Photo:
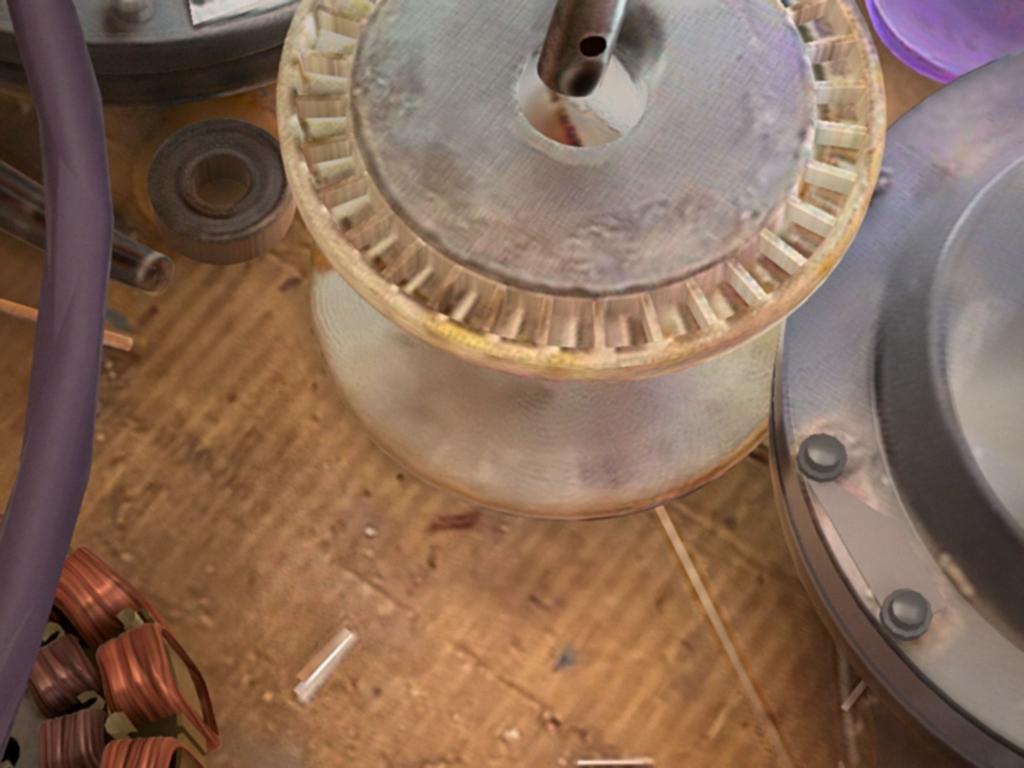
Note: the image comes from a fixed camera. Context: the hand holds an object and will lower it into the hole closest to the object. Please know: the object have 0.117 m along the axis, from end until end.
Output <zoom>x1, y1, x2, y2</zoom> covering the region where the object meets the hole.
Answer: <zoom>400, 0, 700, 300</zoom>
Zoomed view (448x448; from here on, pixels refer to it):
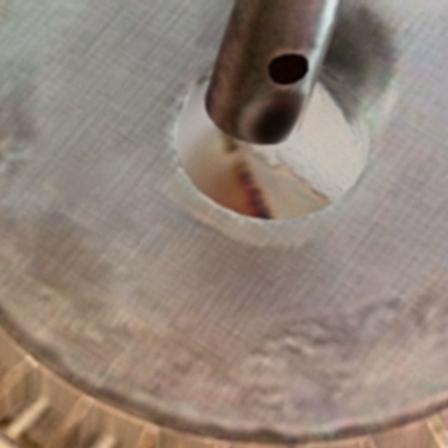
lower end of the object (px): (252, 112)
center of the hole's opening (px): (272, 135)
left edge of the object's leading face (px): (203, 101)
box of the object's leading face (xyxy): [203, 78, 301, 147]
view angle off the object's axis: 51°
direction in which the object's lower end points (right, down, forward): [-0.22, 0.64, 0.74]
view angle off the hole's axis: 33°
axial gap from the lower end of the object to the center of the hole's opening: 5 mm
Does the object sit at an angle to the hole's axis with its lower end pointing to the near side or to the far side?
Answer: near side
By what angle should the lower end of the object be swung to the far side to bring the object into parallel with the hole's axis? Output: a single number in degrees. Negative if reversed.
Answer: 17
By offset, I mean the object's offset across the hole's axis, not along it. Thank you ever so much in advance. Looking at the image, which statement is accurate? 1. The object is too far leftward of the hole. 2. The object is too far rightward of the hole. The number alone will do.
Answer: 1
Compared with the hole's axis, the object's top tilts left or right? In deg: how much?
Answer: 10° right
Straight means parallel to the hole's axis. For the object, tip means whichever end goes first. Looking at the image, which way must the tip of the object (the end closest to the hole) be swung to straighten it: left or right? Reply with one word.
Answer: right
